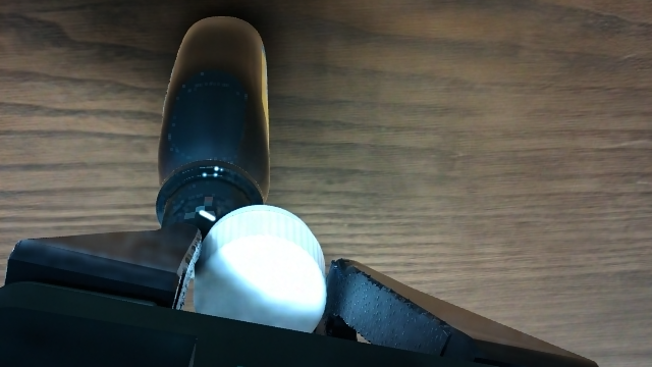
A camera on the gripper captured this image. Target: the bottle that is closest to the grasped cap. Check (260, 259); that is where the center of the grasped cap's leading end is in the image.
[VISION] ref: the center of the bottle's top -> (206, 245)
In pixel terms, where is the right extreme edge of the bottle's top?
(254, 247)
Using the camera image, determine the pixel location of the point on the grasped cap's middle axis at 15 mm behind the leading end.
(260, 287)
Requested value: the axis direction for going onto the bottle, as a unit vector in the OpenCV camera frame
[-0.08, -0.54, 0.84]
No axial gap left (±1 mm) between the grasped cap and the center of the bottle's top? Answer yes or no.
no
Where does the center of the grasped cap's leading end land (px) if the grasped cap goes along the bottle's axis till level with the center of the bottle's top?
(260, 239)
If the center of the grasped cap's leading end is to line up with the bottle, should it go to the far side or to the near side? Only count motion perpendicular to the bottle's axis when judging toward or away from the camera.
far side
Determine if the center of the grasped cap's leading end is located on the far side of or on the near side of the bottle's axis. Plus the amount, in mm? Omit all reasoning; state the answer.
2.5 mm to the near side
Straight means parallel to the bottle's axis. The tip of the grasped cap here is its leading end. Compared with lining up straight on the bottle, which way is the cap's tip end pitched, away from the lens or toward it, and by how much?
Away from the lens, 14°
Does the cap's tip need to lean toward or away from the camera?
It needs to lean toward the camera.
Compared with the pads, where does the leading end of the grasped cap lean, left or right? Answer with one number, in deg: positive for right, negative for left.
1
